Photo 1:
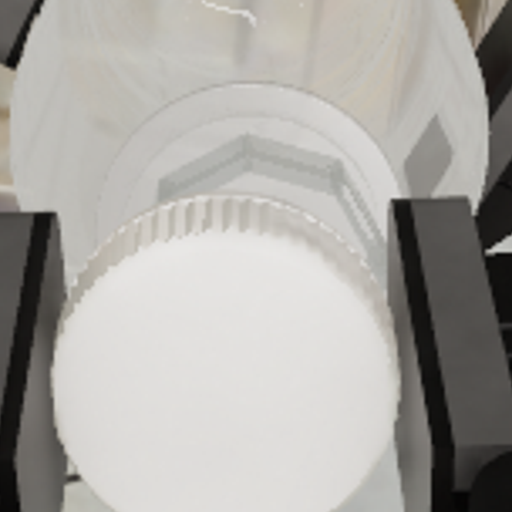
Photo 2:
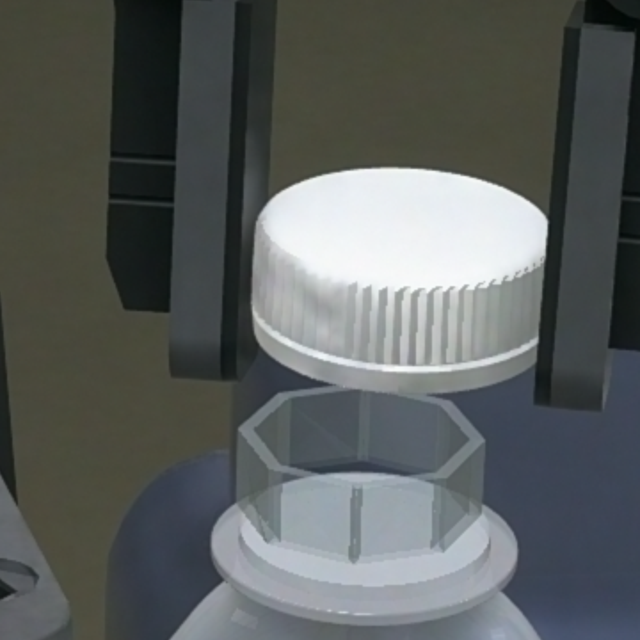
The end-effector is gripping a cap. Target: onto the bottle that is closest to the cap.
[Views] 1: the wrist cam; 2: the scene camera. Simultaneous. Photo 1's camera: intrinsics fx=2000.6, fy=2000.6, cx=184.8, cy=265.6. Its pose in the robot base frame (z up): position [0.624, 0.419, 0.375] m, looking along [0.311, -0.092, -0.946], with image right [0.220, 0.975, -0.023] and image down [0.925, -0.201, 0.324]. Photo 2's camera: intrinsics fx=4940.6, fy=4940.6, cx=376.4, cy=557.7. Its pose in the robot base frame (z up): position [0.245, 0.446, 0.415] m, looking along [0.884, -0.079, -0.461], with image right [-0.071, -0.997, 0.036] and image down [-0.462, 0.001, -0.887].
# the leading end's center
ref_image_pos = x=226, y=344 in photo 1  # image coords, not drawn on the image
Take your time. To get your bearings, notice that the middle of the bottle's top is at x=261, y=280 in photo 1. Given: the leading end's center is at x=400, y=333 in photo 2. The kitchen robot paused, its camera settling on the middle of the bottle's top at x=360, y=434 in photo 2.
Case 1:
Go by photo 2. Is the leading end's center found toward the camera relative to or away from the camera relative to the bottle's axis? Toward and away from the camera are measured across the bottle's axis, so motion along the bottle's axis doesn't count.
away
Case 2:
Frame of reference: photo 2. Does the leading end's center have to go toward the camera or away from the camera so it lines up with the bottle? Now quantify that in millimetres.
toward, 2 mm
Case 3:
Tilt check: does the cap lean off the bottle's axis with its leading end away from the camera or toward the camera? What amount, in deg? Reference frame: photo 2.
toward, 1°
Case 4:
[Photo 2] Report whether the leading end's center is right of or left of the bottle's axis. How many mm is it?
right, 4 mm
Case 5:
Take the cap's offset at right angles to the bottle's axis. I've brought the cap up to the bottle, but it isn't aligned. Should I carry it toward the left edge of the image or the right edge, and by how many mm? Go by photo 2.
The left edge, 4 mm
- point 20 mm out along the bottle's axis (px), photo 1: x=264, y=359
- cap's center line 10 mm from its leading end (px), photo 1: x=224, y=389
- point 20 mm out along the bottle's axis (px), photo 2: x=367, y=250
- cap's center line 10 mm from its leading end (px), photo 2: x=405, y=240
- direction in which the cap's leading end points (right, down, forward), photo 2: [-0.05, 0.89, 0.45]
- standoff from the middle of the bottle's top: 10 mm
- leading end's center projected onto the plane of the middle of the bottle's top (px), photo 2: x=396, y=427
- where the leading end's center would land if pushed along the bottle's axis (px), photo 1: x=226, y=304
